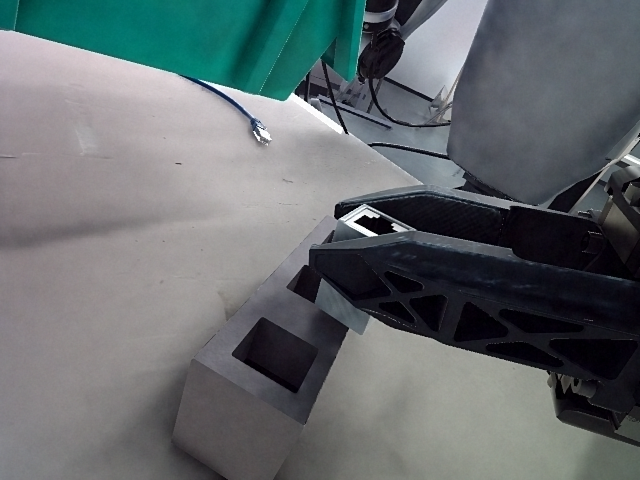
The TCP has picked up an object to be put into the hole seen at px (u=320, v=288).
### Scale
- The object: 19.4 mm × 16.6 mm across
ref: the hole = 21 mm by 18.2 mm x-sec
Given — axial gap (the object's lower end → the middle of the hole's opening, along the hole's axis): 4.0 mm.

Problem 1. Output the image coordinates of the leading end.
[349, 308]

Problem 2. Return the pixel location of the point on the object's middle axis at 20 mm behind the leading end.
[365, 263]

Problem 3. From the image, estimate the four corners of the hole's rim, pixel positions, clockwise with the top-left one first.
[304, 263], [351, 289], [337, 316], [285, 287]

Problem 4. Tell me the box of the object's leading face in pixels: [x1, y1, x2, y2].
[313, 283, 383, 337]

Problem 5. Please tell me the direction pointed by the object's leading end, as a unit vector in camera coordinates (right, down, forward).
[-0.21, 0.81, 0.54]

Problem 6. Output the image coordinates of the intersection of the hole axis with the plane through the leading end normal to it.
[323, 280]

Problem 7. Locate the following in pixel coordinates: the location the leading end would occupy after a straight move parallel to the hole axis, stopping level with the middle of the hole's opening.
[344, 316]

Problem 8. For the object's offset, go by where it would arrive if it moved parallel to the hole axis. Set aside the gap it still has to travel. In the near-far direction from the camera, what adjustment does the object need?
Move it farther from the camera.

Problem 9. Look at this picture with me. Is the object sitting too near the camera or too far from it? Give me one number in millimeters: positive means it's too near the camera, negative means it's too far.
+8 mm

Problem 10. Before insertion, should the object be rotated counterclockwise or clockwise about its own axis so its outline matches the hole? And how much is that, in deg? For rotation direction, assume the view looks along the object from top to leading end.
13° counterclockwise

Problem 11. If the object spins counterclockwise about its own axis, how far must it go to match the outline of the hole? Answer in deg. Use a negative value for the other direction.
+13

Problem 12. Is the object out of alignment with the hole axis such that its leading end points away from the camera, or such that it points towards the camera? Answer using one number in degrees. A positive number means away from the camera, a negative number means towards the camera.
+3

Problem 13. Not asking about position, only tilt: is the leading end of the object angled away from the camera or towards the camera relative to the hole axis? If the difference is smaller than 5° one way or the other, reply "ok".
ok

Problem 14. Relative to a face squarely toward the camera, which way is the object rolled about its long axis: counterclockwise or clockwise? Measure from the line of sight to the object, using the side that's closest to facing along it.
clockwise

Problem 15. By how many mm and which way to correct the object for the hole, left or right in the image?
13 mm left

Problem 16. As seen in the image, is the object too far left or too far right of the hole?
Too far right

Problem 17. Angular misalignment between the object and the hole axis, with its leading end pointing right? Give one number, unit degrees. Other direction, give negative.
+7

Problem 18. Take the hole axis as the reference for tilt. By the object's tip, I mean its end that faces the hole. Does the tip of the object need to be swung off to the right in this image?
No.

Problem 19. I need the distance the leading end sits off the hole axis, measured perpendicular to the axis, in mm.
15
